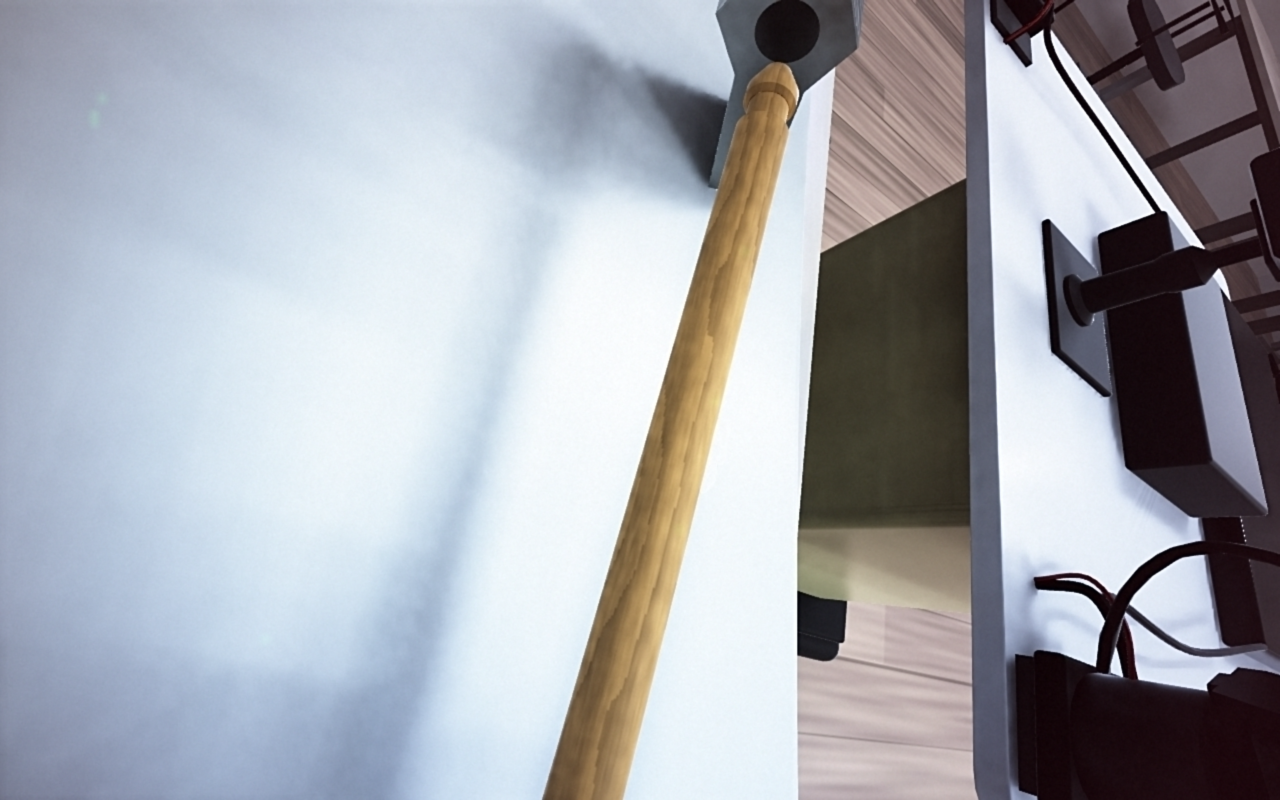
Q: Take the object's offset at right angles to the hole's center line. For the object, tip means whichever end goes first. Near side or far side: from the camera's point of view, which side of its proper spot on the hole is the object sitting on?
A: Far side
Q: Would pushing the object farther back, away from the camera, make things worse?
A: Yes
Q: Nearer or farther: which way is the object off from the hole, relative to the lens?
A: Farther
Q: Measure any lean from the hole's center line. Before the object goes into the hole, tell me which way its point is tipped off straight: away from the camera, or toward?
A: Toward
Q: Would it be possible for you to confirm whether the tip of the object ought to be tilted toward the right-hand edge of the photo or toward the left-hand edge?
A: It ought to be tilted toward the left-hand edge.
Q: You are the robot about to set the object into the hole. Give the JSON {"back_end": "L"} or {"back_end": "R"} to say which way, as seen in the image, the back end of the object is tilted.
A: {"back_end": "L"}
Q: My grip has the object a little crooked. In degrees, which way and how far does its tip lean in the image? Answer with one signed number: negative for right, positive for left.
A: -3°
